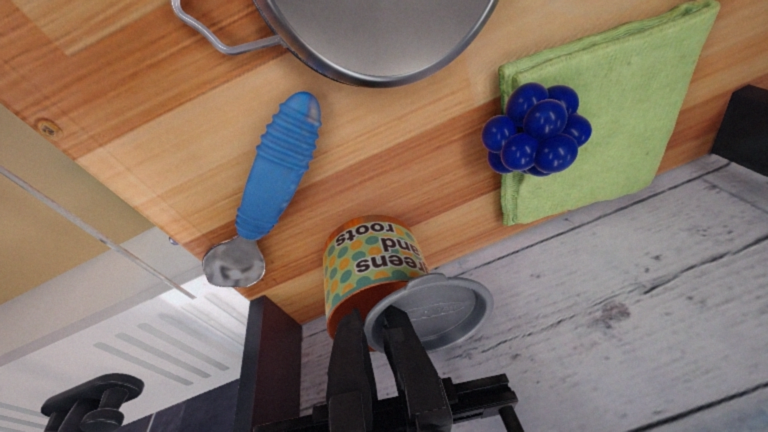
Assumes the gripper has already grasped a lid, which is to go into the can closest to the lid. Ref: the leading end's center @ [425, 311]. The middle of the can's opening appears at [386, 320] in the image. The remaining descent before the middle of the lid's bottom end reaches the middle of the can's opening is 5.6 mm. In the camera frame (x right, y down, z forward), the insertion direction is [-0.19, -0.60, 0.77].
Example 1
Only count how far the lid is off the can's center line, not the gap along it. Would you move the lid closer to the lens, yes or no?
No

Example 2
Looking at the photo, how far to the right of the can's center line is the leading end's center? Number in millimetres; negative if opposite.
+20.9

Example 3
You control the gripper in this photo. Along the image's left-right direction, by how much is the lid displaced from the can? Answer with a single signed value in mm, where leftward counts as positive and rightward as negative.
-20.9 mm

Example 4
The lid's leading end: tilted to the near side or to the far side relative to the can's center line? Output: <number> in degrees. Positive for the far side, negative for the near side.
-1
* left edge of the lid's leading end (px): [374, 325]
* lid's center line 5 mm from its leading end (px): [428, 320]
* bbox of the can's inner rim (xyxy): [328, 281, 440, 351]
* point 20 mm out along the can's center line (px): [394, 356]
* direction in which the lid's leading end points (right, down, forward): [-0.17, -0.63, 0.76]
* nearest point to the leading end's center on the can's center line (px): [388, 329]
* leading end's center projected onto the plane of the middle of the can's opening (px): [422, 302]
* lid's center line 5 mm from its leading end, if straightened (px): [429, 320]
